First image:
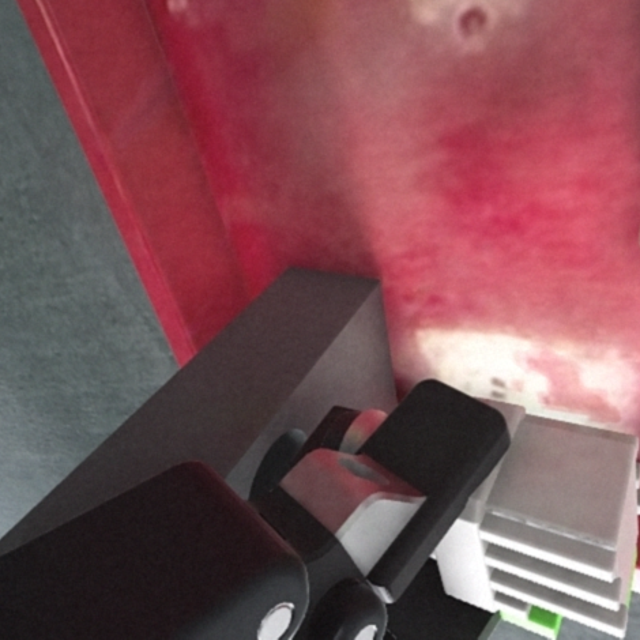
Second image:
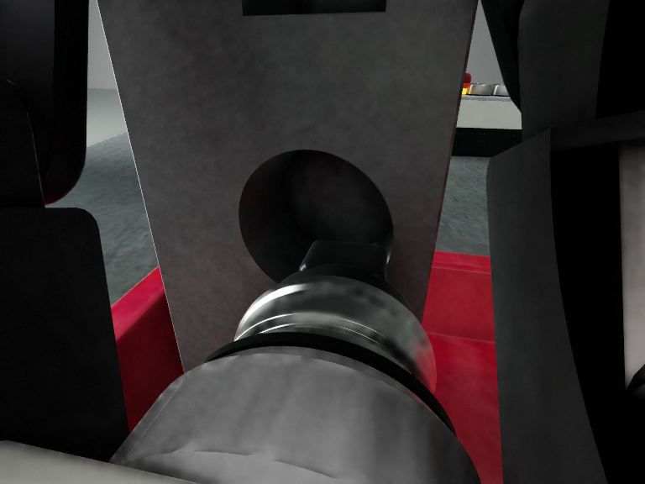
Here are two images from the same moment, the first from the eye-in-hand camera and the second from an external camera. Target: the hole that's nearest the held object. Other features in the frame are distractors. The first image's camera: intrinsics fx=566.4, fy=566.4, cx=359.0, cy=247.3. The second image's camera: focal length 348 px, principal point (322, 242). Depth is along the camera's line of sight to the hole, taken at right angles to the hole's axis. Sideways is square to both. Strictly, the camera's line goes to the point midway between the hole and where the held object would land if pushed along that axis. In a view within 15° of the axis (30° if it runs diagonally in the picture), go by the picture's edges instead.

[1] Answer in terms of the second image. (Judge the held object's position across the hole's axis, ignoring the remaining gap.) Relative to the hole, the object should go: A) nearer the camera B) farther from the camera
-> A
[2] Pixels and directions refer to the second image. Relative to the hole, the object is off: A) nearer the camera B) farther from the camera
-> B
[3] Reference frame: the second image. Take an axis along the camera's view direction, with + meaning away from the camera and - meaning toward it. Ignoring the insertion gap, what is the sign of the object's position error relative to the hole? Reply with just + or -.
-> +
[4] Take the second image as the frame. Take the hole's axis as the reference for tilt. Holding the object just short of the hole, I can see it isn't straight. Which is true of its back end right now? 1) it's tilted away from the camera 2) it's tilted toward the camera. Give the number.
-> 2
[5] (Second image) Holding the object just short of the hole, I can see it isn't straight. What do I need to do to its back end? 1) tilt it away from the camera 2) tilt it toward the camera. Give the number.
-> 1
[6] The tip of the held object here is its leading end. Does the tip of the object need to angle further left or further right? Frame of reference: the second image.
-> Further right
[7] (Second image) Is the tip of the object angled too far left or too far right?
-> Too far left
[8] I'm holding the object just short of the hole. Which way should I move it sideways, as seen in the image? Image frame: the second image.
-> Left.
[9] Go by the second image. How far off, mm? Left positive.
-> -10.8 mm
